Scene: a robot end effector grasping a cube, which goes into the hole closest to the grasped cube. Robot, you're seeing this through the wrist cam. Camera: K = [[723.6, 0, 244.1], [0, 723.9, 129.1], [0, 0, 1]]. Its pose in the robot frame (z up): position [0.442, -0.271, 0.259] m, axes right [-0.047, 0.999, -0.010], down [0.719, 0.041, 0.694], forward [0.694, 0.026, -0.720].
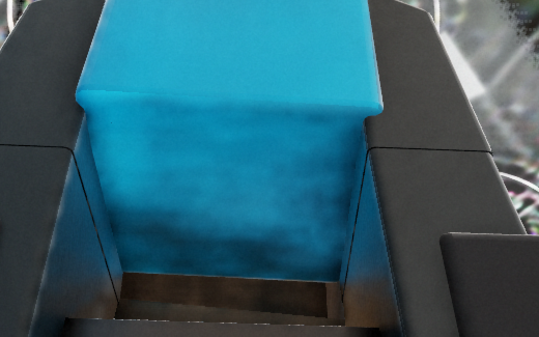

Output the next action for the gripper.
Swing the cube's rear end 6 degrees right, pivoting on its leading end. Move the cube 2 mm right. Then push it straight in.
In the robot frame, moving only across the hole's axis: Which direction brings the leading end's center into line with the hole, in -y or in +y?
+y
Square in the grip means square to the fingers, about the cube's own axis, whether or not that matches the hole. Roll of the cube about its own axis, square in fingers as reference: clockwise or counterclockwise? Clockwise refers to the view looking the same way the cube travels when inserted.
clockwise
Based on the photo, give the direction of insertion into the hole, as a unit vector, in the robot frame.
[0.99, -0.12, 0.00]
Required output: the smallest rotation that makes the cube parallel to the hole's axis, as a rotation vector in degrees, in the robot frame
[0, -1, -6]
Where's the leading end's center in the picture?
(229, 188)
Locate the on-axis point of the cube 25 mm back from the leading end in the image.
(240, 44)
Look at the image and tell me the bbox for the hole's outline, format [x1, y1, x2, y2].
[105, 113, 362, 327]
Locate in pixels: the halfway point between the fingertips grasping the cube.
(232, 74)
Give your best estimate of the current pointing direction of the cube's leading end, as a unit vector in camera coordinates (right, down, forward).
[-0.06, 0.71, 0.70]
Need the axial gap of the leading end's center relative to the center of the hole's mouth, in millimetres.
4 mm
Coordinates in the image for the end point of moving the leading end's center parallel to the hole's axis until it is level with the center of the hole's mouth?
(225, 205)
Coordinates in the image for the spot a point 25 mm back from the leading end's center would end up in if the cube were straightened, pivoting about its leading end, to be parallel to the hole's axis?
(263, 45)
